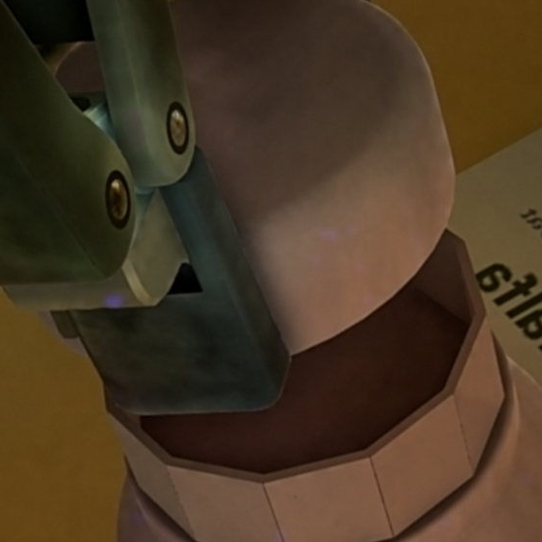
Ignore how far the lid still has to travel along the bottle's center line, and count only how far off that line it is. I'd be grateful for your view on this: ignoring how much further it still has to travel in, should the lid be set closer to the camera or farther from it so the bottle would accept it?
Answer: closer

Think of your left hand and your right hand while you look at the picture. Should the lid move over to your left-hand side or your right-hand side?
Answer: It should move over to the right-hand side.

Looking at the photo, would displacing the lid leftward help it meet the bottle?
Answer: No

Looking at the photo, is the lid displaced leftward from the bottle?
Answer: Yes

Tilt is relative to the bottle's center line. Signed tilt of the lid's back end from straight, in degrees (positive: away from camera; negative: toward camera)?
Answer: +4°

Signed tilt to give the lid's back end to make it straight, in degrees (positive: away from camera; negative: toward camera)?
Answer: -4°
